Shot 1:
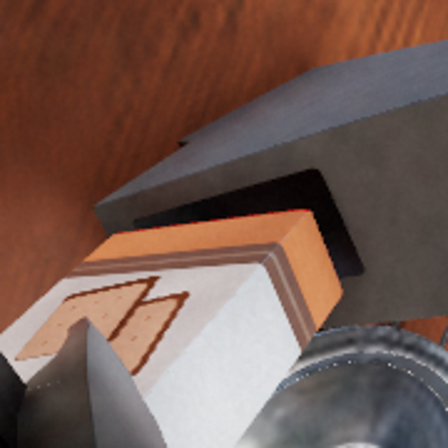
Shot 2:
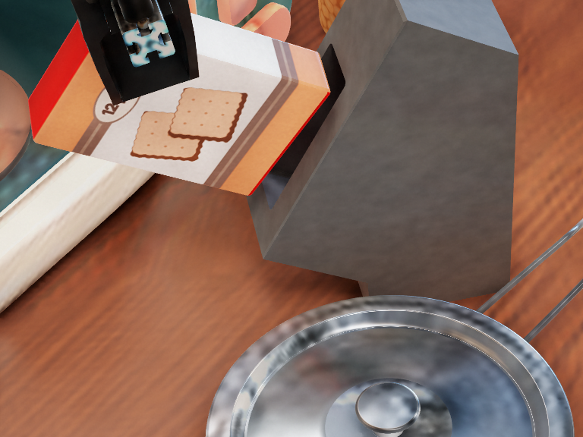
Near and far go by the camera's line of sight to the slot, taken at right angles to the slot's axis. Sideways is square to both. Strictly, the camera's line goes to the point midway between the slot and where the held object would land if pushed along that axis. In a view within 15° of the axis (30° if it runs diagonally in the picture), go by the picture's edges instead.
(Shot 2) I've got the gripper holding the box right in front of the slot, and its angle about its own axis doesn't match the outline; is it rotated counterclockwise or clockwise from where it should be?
It's rotated 7° clockwise from where it should be.
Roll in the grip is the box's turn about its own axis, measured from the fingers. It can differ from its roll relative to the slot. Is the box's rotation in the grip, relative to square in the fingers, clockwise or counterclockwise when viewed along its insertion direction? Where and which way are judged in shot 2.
Clockwise
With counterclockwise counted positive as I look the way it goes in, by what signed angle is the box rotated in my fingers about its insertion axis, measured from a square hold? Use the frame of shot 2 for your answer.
-9°
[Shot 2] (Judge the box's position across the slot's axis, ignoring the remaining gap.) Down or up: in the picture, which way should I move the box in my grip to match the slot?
up
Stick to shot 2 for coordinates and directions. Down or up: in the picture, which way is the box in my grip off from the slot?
down
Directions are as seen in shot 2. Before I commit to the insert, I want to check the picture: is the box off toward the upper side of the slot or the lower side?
It's off toward the lower side in the picture.
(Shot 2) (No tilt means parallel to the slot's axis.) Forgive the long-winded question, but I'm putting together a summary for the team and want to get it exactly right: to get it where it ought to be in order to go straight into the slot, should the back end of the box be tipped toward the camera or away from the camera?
Away
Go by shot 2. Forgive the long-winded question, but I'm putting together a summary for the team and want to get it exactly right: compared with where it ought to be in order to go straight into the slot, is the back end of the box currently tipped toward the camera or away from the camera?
Toward
